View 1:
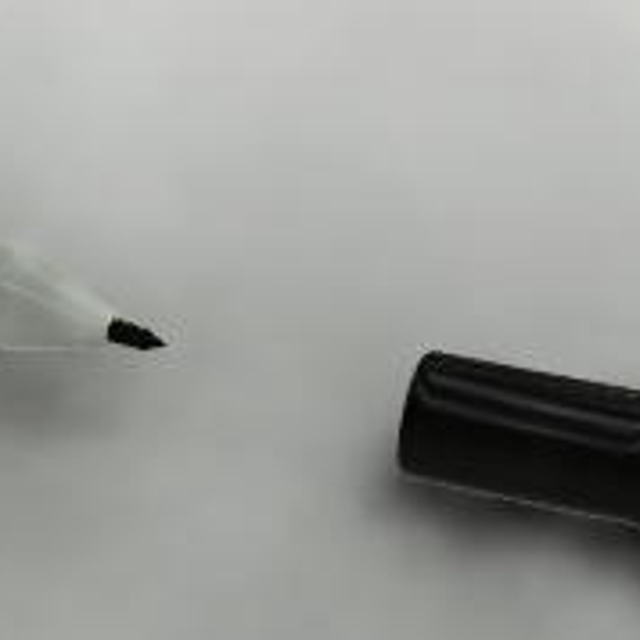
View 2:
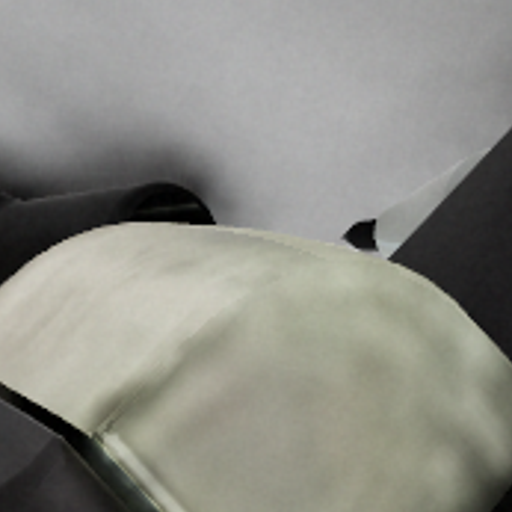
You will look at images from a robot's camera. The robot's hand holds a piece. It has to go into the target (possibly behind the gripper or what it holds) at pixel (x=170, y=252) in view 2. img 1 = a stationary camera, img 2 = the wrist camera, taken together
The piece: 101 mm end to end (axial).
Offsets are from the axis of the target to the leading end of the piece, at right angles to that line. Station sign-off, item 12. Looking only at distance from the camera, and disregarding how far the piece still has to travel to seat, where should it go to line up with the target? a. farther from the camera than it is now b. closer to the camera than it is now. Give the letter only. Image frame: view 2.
a
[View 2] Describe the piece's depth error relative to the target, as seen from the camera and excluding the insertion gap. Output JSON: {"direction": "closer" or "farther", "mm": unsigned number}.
{"direction": "closer", "mm": 3.4}
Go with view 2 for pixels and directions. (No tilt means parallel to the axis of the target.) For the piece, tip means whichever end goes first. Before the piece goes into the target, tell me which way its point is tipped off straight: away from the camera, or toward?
Away
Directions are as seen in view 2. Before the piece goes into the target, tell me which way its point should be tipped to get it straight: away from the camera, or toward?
Toward
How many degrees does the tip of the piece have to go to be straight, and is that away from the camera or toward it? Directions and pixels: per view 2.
8°, toward the camera
